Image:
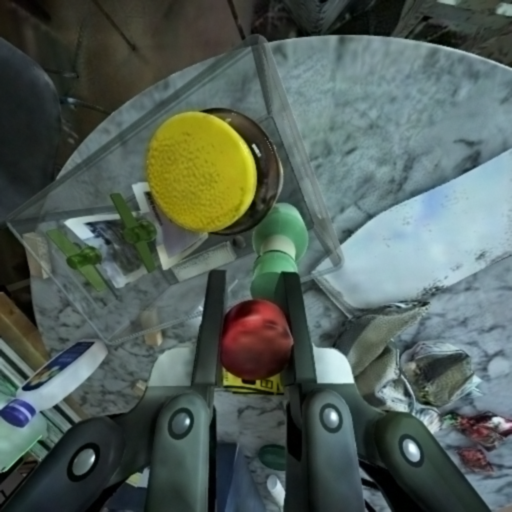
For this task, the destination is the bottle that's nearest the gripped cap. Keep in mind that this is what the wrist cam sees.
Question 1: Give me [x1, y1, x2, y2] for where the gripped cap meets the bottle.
[190, 230, 350, 390]
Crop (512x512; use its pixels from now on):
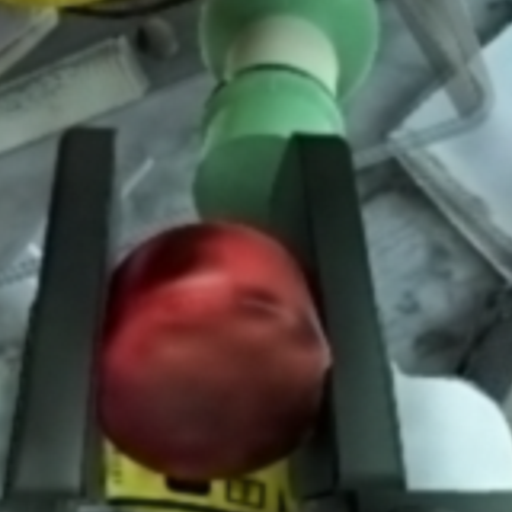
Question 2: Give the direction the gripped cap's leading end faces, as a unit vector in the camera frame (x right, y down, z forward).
[-0.04, -0.35, 0.94]
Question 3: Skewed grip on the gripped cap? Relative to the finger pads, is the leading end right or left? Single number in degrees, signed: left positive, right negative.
-1
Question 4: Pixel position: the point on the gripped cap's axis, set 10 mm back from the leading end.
(209, 375)
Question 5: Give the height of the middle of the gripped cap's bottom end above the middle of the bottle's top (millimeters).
24.9 mm
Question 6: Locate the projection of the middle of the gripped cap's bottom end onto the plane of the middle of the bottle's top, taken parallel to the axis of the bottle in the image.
(230, 196)
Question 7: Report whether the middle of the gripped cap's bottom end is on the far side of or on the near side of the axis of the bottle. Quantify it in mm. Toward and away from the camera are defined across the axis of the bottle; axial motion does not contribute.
far side, 0.7 mm
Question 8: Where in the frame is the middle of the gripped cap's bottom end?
(206, 308)
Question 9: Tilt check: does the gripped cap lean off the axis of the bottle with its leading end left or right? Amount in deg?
left, 10°
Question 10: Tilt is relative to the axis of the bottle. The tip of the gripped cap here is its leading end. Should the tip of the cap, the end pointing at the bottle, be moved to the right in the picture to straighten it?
Yes
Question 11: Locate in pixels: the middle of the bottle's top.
(263, 197)
